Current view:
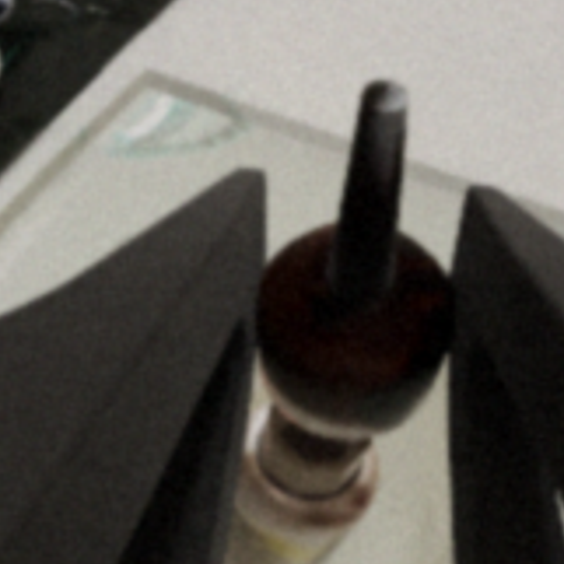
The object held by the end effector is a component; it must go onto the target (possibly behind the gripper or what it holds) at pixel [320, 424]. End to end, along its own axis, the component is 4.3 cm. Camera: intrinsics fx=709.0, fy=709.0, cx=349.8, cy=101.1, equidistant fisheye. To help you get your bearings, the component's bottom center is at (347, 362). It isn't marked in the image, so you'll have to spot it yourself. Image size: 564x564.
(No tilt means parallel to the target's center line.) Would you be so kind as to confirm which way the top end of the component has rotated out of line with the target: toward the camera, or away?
Toward

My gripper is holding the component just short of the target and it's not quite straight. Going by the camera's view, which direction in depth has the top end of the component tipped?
Toward the camera

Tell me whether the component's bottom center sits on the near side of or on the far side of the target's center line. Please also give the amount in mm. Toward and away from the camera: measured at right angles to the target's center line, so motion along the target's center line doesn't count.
3 mm to the near side

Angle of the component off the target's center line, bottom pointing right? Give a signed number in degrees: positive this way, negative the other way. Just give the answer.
5

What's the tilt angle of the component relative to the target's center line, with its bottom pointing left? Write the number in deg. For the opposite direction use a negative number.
-5

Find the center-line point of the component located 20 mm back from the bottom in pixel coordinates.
(360, 270)

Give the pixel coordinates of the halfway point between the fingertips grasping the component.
(361, 227)

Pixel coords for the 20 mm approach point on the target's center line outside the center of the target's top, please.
(345, 357)

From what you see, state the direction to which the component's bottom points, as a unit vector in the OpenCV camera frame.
[-0.06, 0.72, 0.69]

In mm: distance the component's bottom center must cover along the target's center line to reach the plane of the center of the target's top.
25 mm

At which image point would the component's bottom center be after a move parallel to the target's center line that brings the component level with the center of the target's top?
(316, 444)

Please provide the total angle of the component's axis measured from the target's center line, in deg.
9
